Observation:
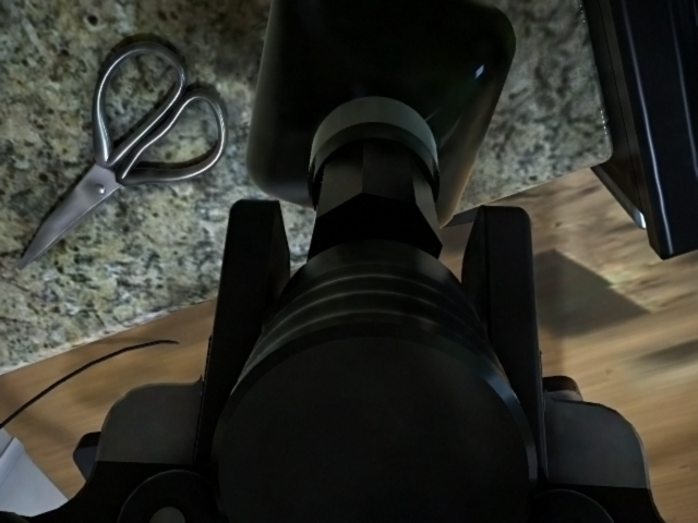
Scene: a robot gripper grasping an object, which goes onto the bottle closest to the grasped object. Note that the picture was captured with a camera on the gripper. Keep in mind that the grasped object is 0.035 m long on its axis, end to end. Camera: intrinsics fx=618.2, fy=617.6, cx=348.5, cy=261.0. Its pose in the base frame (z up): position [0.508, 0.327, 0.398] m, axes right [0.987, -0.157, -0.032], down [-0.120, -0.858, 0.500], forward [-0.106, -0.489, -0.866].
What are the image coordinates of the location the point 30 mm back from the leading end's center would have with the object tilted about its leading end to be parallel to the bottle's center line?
[374, 513]
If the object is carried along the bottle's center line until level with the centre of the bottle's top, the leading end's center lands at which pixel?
[373, 254]
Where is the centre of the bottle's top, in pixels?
[373, 255]
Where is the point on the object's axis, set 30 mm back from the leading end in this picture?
[373, 450]
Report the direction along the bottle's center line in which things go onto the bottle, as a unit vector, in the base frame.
[0.00, 0.00, -1.00]
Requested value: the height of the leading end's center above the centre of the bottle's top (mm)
26.1 mm
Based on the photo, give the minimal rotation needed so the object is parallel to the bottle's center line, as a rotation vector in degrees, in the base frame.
[16, -2, 0]
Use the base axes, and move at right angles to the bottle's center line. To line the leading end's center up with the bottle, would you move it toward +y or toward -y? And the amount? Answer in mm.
-y, 0.2 mm
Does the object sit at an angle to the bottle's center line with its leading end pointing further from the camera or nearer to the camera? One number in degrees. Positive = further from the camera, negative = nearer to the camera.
+16
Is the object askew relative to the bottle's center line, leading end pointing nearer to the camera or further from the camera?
further
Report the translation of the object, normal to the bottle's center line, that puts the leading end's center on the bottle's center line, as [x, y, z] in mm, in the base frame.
[0.0, -0.2, 0.0]
